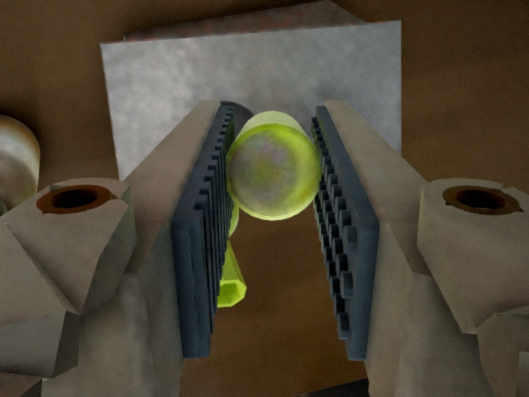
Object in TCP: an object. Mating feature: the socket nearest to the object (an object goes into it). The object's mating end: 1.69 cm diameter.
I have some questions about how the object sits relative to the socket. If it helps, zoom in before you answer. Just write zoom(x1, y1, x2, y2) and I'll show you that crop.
zoom(120, 0, 440, 320)
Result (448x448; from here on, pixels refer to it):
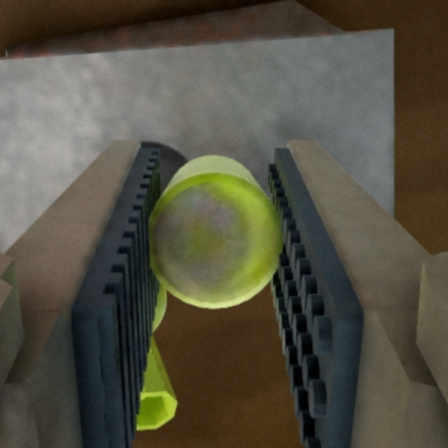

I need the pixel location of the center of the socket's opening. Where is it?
(146, 196)

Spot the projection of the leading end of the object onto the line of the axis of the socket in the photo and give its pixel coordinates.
(140, 204)

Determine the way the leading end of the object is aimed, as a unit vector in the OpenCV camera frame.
[0.01, -0.25, 0.97]

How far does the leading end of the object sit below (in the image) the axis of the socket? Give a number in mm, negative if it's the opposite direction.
-0.3

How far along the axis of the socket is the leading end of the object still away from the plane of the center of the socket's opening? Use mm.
Can't tell exactly when looking along the axis: about 3 to 17 mm. A side view would settle it.

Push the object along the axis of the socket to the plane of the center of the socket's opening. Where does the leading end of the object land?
(212, 194)

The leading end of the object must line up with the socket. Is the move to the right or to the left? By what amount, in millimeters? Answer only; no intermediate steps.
left, 12.8 mm

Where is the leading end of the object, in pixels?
(213, 202)

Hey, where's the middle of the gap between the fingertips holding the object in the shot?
(213, 211)

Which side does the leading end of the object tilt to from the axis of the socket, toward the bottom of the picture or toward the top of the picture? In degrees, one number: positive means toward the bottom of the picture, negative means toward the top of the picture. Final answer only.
-0.6

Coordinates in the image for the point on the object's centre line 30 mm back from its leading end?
(214, 233)

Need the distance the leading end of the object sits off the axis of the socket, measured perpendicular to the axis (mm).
12.8 mm

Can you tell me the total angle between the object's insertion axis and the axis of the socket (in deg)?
0.6 degrees
